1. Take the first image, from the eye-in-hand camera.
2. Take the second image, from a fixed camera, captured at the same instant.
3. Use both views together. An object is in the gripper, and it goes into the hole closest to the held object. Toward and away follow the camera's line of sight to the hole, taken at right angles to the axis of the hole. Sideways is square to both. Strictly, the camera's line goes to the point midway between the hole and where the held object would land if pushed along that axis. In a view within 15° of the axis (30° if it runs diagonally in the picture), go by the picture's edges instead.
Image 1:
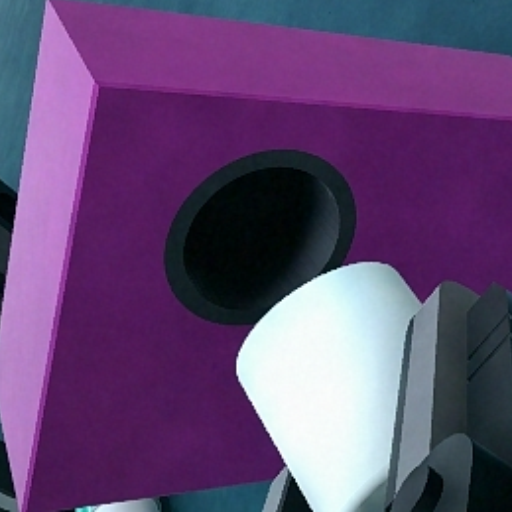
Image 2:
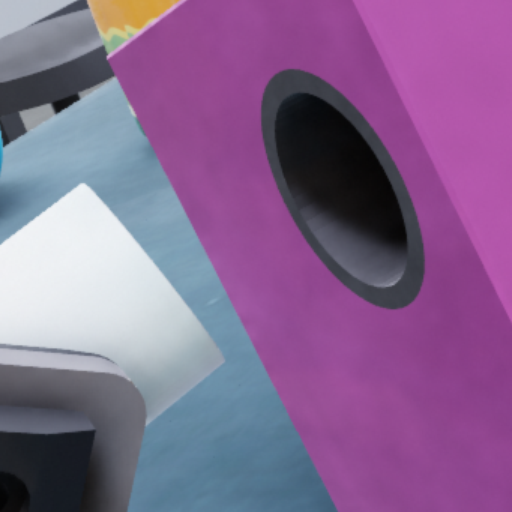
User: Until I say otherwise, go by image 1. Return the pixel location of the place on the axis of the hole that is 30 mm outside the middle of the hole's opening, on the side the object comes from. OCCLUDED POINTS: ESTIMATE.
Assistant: [346, 359]

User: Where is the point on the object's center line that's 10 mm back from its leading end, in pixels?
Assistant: [360, 387]

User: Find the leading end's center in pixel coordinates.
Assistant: [321, 328]

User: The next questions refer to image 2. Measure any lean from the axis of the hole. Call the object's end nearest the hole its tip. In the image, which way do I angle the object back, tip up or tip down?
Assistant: Tip down

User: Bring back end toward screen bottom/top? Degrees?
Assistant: Toward screen top, 10°

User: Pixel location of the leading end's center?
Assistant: [154, 272]

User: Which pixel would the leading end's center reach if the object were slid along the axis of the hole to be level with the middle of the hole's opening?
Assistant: [337, 173]

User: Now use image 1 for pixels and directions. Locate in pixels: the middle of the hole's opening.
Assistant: [264, 241]

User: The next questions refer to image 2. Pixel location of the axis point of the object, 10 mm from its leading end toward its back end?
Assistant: [80, 329]

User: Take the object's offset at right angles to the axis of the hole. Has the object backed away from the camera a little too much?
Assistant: No

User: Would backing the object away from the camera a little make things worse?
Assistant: No

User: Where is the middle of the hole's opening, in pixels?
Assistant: [338, 191]

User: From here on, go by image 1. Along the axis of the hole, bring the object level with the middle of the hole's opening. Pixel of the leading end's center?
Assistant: [254, 230]

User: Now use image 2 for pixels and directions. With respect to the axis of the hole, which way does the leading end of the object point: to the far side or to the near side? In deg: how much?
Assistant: near side, 15°

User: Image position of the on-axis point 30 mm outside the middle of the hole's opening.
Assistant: [122, 310]

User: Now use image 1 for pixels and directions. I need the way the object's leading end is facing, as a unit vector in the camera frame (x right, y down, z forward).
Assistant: [-0.51, -0.65, 0.56]

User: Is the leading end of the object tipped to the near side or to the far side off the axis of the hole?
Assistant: near side

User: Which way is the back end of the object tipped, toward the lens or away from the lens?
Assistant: Away from the lens
